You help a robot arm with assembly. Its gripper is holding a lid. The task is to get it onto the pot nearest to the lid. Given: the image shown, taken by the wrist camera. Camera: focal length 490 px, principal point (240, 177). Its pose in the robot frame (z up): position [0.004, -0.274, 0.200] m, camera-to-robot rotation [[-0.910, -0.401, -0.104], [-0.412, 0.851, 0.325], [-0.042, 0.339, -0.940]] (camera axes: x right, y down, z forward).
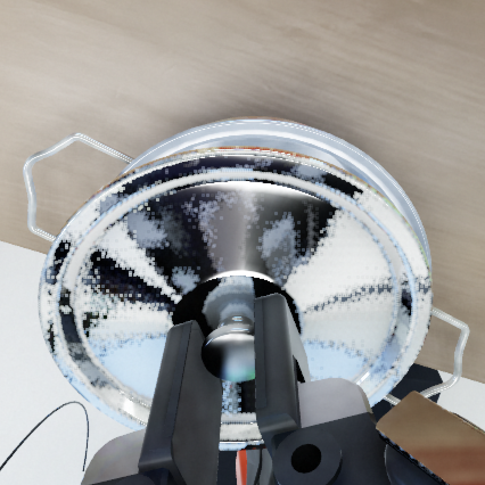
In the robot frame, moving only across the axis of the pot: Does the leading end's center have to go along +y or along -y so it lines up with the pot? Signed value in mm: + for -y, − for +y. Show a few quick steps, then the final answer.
Move right ≈ 4.1 mm, along [-0.93, -0.37, 0.00]
Move to the far side ≈ -0.3 mm, along [-0.37, 0.93, 0.00]
y: 4.1 × -0.37 + -0.3 × 0.93 = -1.8 mm
Answer: 1.8

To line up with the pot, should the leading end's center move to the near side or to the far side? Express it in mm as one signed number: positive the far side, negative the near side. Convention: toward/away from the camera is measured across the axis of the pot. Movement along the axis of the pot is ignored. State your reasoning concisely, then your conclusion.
Leading end at (236, 317), pot at (253, 291)
Gap along the axis ≈ 12.2 mm
Pushed straight on, it lands at (238, 291)
Its miss has a component of 0.9 px to the far side
Scale that way ≈ 3.04 px/mm
Offset = 0.9 / 3.04 = 0.3 mm
Answer: -0.3

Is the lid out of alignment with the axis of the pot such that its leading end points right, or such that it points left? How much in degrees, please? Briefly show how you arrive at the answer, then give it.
Leading end at (236, 317)
10 mm back along its center line: (237, 346)
If it were straight, that would be at (234, 342)
The difference has a component of 2.8 px right
At about 4.14 px/mm, that's 2.8 / 4.14 = 0.7 mm
Its rear end leans asin(0.7 / 10) = 4° that way, so its leading end points left
Answer: 4° left

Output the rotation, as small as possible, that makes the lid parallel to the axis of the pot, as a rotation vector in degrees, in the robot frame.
[5, 6, 0]

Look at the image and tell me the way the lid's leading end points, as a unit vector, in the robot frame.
[0.11, -0.09, -0.99]

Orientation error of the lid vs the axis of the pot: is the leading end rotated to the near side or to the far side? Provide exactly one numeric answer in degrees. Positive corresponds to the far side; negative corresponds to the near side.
-7
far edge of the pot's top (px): (245, 426)
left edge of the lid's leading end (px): (69, 315)
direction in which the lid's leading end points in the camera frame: [-0.02, -0.46, 0.89]
